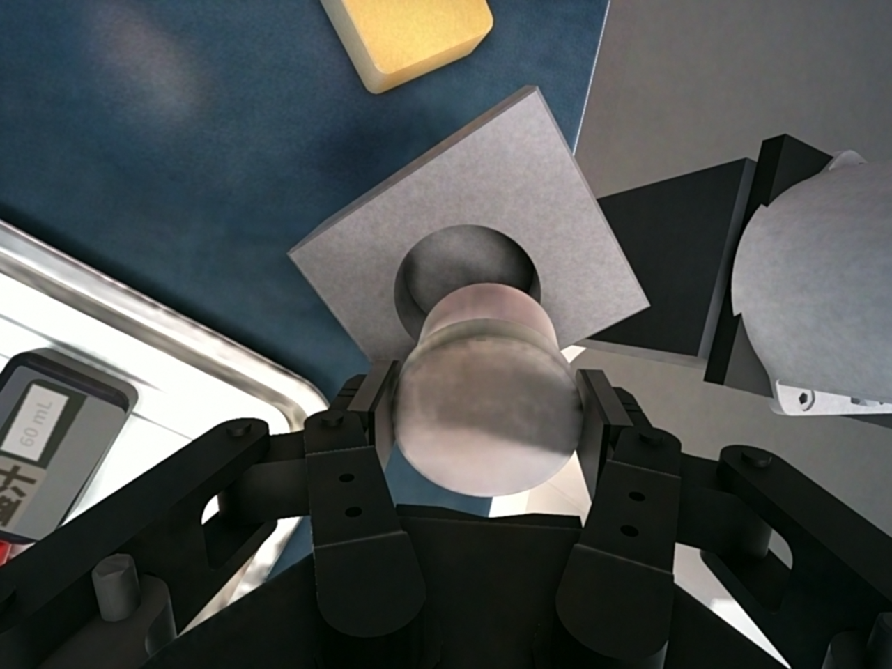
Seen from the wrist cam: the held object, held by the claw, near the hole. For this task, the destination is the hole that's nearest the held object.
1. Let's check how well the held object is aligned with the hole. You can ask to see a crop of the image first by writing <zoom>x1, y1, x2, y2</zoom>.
<zoom>380, 190, 690, 500</zoom>
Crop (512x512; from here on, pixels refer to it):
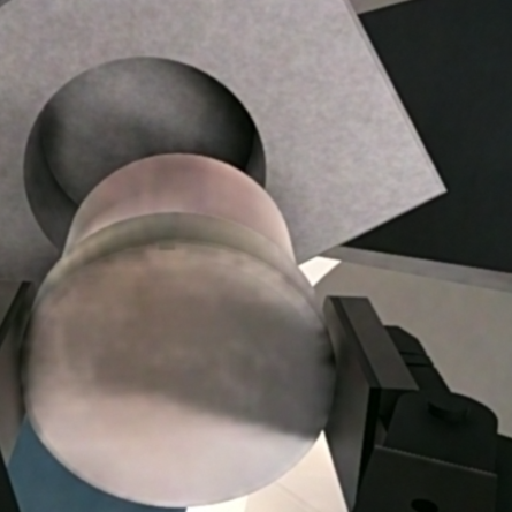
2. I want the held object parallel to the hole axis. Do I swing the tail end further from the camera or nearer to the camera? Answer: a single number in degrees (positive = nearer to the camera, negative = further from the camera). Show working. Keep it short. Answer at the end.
If it were straight, the held object would be seen about 26° from end-on
It's seen about 26° from end-on
Its tail end leans 26 - 26 = 0°
So: 0
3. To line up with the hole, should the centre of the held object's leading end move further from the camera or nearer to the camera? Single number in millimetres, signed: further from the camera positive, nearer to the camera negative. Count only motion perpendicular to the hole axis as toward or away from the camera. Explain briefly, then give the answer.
Leading end at [177, 254], hole at [143, 177]
Gap along the axis ≈ 9.1 mm
Pushed straight in, it lands at [177, 236]
Its miss has a component of 57.7 px further from the camera
Scale that way ≈ 4.16 px/mm
Offset = 57.7 / 4.16 = 13.9 mm
So: -13.9
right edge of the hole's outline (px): [266, 180]
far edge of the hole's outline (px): [141, 284]
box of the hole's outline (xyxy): [24, 57, 266, 284]
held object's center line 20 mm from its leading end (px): [176, 299]
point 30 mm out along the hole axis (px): [138, 236]
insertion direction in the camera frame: [0.07, -0.43, 0.90]
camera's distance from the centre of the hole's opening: 19.0 cm
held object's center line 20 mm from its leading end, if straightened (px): [178, 300]
